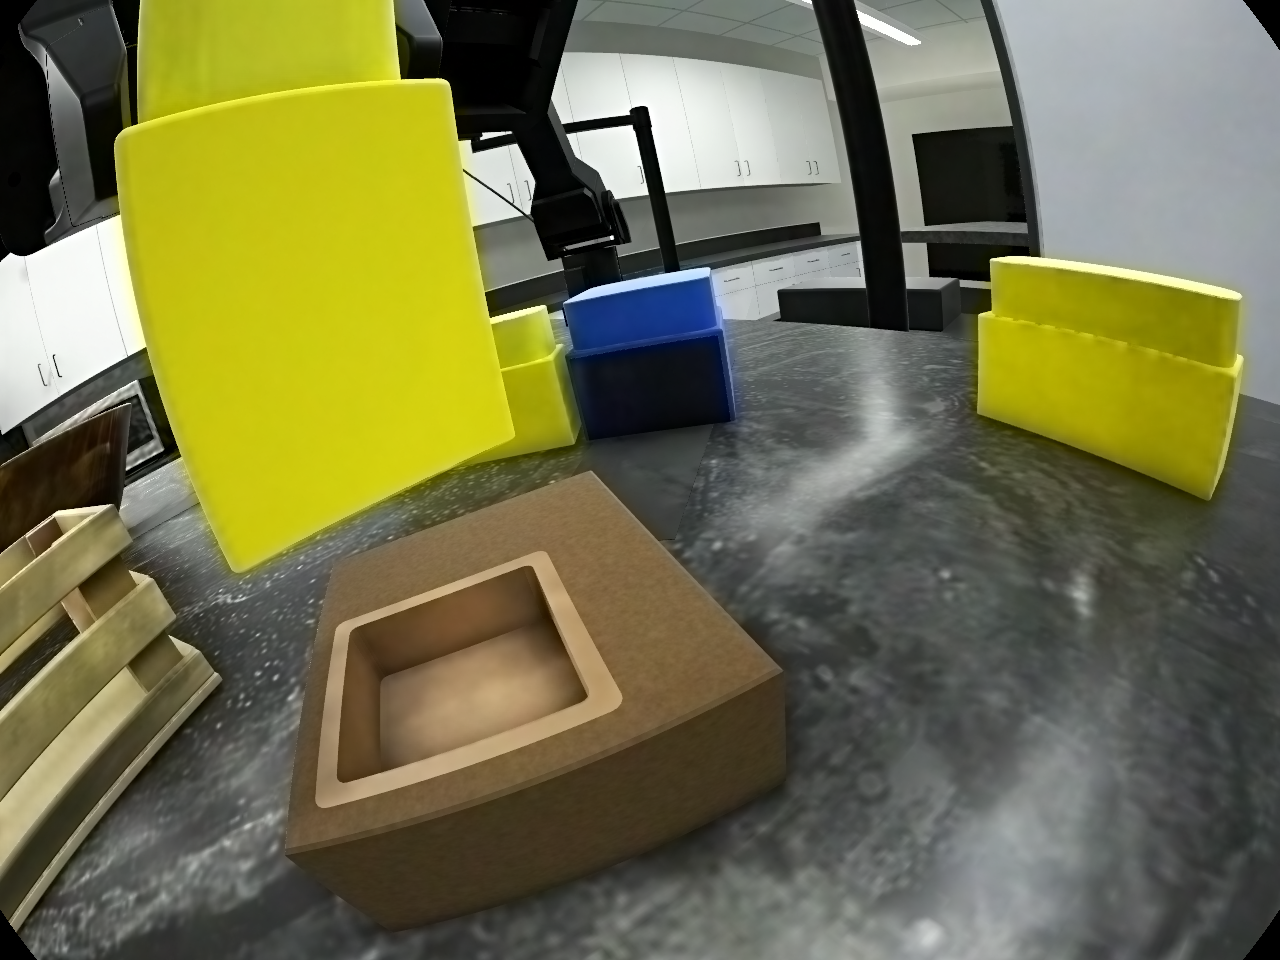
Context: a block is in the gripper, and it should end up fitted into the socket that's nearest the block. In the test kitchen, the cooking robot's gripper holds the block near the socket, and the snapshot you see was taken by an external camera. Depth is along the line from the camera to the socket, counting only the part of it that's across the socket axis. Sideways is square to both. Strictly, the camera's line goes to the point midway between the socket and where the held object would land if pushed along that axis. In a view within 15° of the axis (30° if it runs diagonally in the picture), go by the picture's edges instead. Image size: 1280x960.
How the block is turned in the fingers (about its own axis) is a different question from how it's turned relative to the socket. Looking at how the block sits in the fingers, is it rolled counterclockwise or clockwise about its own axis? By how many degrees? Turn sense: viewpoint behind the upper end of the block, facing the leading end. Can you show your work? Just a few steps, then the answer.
Across its leading end, its midline runs from [222, 525] to [453, 419]
Square in the fingers, that would run from [222, 525] to [453, 420]
So it's rolled about 1° counterclockwise
=> counterclockwise, 1 degree

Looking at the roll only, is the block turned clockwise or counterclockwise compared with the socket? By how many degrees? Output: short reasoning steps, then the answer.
Across its leading end, its midline runs from [222, 525] to [453, 419]
Matched to the socket, that would run from [229, 505] to [467, 430]
So it's rolled about 25° counterclockwise
=> counterclockwise, 25 degrees

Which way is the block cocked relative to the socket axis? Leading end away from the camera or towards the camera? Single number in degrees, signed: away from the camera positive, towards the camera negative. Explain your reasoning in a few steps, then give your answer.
If it were straight, the block would be seen about 76° from end-on
It's seen about 74° from end-on
Its upper end leans 76 - 74 = 2° towards the camera, so its leading end points away from the camera
=> 2

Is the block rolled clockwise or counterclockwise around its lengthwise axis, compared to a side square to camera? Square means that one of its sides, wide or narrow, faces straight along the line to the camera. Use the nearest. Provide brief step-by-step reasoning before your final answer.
Across its leading end, its midline runs from [222, 525] to [453, 419]
Square to the camera, that would run from [223, 517] to [461, 423]
So it's rolled about 11° counterclockwise
=> counterclockwise

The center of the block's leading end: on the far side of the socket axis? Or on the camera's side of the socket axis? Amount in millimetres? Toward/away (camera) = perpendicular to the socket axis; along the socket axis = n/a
camera's side, 3.7 mm

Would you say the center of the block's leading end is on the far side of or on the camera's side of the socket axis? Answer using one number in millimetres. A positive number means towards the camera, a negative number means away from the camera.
3.7
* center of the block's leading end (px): [341, 468]
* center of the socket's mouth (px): [445, 660]
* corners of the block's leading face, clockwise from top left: [216, 493], [407, 408], [521, 437], [234, 578]
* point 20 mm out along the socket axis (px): [389, 550]
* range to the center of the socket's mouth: 8.3 cm
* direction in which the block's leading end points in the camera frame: [0.14, 0.89, 0.43]
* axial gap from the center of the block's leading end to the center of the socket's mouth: 33.6 mm
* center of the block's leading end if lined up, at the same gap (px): [349, 457]
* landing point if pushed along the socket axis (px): [445, 677]
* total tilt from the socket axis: 4 degrees
